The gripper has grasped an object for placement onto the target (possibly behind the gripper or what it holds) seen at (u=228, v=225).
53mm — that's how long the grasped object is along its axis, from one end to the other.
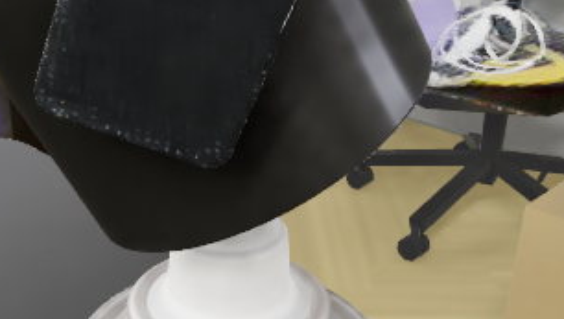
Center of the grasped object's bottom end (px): (255, 130)
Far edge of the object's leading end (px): (250, 64)
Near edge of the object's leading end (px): (263, 225)
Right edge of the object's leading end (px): (429, 47)
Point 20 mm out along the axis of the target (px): (229, 100)
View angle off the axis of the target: 61°
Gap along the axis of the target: 15 mm
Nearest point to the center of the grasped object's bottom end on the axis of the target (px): (229, 132)
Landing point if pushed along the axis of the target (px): (253, 223)

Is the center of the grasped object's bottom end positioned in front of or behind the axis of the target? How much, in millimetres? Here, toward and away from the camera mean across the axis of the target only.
Behind, 1 mm

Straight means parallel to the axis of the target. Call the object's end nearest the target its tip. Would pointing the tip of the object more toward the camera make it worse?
No

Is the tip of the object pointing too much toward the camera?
No

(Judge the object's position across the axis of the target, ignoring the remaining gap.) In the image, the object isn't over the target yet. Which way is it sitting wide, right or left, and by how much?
Right, 4 mm

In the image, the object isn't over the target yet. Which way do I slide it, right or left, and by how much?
Left, 4 mm
